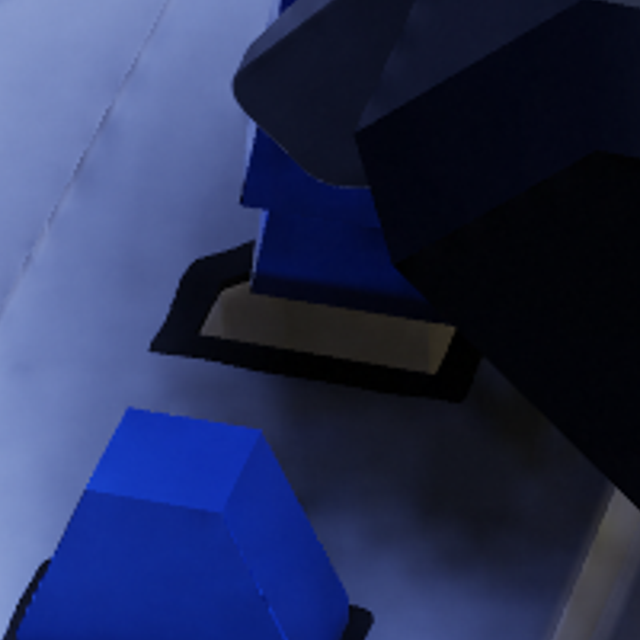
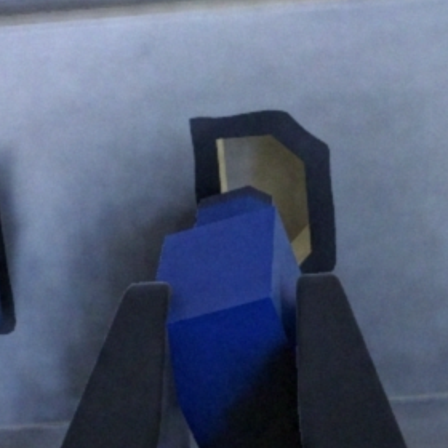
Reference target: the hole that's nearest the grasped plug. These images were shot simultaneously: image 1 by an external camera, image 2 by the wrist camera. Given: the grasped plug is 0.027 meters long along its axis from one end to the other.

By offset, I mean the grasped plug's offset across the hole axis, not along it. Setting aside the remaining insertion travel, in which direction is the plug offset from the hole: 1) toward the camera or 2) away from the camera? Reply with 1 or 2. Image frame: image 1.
1
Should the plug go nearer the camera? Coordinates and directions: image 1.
No
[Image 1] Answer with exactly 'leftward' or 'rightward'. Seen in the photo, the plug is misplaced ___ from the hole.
rightward
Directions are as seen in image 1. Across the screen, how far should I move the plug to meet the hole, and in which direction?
2 mm to the left
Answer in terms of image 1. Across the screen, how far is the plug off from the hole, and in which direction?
2 mm to the right
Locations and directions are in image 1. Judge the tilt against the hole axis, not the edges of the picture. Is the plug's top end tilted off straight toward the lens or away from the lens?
Toward the lens, 6 degrees.
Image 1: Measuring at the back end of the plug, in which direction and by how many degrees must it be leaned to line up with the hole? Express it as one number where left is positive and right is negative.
+11°
